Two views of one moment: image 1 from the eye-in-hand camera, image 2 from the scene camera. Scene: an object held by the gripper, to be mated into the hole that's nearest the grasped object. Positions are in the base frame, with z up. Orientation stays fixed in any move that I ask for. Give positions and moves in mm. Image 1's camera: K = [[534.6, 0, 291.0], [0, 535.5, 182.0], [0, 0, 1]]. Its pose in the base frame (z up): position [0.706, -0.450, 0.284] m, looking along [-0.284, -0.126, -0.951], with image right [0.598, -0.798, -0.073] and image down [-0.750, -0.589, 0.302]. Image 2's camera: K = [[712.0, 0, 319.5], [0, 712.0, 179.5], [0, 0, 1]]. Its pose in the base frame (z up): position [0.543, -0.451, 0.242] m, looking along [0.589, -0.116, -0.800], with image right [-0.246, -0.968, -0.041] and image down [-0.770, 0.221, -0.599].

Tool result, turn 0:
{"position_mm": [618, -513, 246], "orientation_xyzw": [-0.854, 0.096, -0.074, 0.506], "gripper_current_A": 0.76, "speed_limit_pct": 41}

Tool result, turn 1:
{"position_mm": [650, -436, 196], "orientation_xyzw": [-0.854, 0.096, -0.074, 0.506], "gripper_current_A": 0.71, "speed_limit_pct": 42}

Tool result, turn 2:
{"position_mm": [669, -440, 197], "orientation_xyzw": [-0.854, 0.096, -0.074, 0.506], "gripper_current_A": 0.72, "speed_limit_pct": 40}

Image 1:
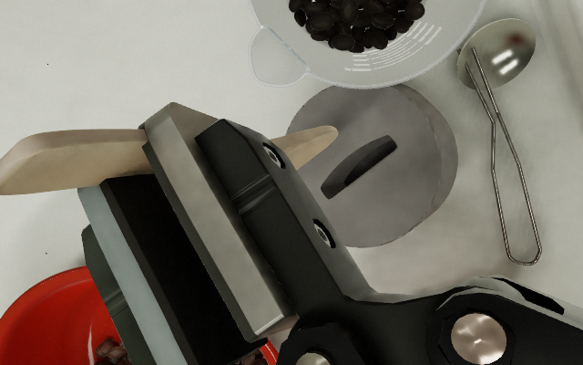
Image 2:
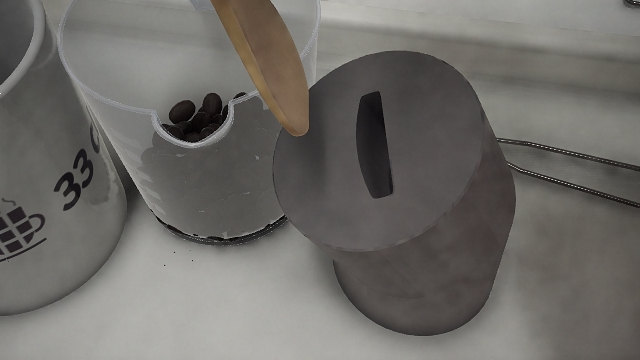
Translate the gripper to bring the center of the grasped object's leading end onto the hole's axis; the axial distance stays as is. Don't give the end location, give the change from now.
[1, -8, 3]

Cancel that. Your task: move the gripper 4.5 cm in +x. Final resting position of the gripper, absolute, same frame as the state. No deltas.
[714, -440, 197]
